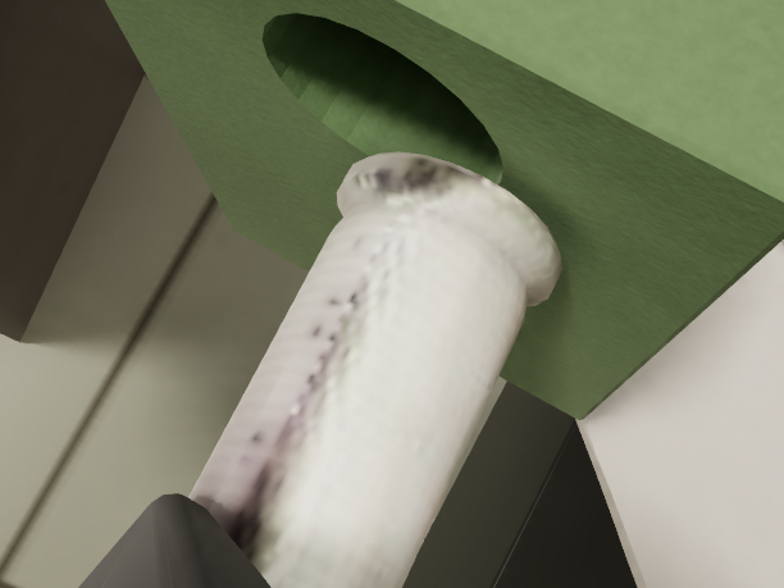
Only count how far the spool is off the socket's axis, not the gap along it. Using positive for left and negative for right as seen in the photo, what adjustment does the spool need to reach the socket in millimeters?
+10.5 mm

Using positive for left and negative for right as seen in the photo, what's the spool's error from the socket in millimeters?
-10.5 mm

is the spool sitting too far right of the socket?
yes

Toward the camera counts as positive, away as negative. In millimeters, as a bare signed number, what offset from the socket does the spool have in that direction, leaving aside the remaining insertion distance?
-6.3

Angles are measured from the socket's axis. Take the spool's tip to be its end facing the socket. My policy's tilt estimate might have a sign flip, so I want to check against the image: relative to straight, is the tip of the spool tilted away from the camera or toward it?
The tip is tilted away from the camera.

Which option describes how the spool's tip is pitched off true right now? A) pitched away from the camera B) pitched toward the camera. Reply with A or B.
A

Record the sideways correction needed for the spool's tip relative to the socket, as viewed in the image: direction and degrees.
Right, 4°

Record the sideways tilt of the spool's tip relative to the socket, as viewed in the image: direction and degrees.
Left, 4°

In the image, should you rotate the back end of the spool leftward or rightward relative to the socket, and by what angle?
Leftward, 4°
